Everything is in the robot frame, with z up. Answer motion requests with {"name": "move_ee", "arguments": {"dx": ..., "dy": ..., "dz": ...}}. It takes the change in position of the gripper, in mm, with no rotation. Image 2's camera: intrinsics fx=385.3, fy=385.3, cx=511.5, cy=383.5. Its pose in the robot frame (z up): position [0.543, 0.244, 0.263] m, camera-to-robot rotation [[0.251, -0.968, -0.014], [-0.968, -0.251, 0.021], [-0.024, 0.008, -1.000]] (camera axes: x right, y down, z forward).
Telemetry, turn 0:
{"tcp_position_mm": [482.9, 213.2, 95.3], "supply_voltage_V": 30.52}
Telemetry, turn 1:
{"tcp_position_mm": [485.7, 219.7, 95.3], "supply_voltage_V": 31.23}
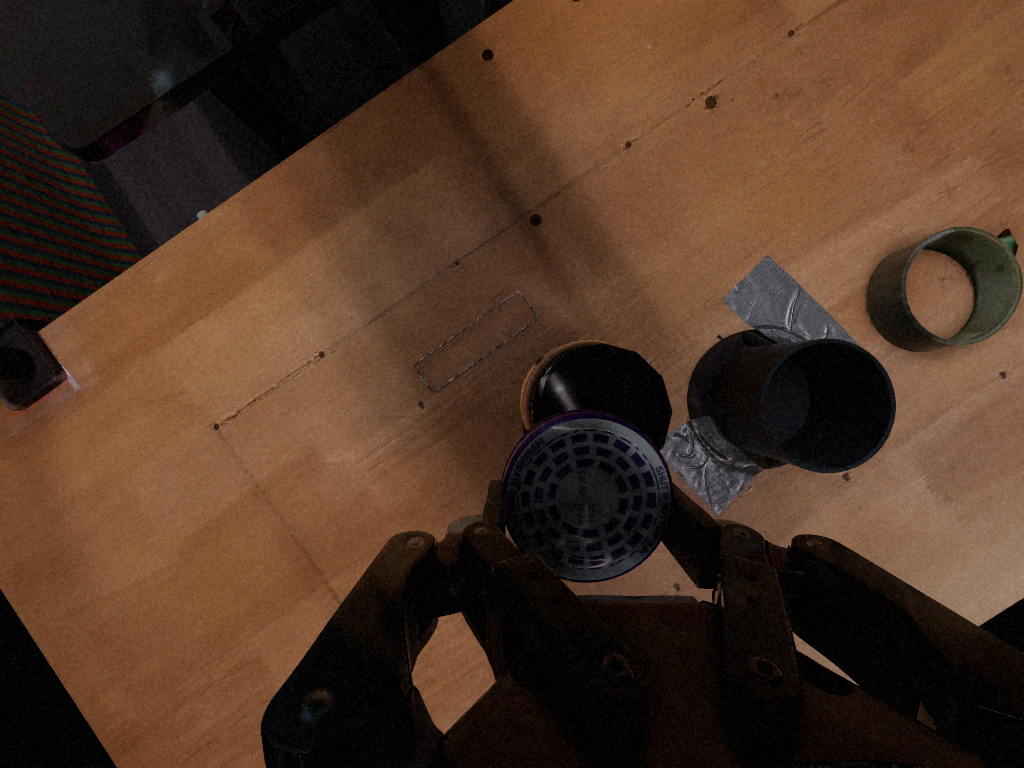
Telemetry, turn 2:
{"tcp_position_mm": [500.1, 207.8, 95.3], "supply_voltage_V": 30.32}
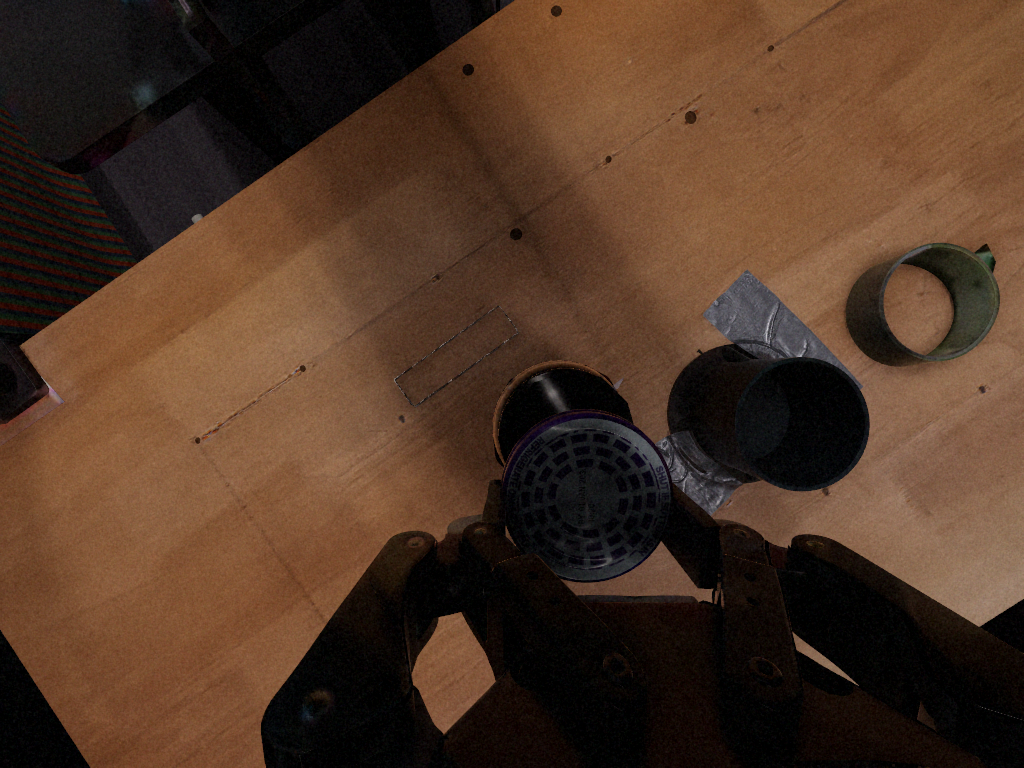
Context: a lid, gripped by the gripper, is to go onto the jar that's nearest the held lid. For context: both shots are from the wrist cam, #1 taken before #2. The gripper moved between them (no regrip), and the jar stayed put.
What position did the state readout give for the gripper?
[500.1, 207.8, 95.3]

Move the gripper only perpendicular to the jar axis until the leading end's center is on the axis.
{"name": "move_ee", "arguments": {"dx": 17.8, "dy": 9.7, "dz": 0.0}}

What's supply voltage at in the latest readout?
30.32 V
